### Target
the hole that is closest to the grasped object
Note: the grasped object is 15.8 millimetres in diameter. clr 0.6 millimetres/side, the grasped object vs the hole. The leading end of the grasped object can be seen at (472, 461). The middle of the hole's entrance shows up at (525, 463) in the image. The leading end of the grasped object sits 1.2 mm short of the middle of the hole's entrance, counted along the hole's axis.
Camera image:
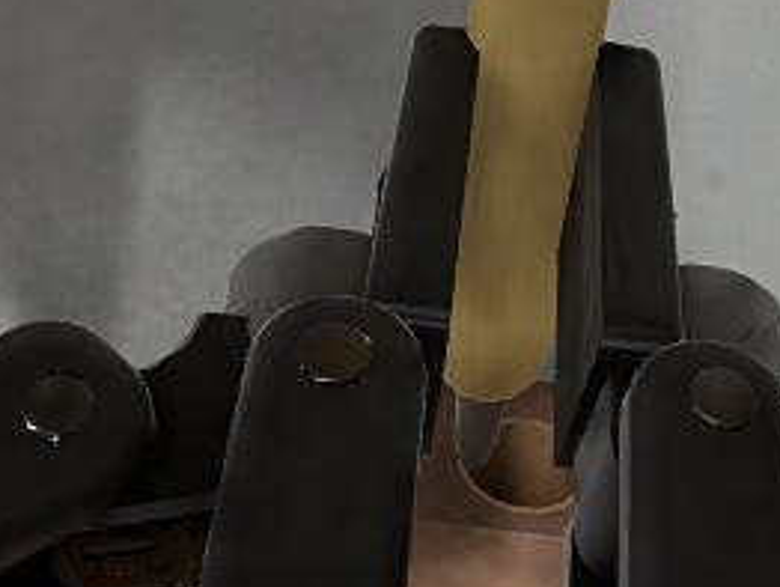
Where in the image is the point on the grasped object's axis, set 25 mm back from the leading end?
(491, 327)

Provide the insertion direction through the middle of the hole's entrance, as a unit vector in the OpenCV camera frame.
[-0.13, 0.83, 0.55]

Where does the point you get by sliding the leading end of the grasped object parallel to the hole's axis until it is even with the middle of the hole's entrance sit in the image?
(471, 467)

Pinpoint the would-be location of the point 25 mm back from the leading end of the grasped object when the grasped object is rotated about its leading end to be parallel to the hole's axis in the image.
(492, 316)

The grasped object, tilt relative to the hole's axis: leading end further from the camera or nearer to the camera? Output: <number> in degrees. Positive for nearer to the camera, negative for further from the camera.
-5

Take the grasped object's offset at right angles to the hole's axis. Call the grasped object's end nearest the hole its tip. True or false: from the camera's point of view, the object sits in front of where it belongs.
True

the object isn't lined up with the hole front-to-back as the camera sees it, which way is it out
forward, toward the camera

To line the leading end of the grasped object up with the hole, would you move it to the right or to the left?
Right
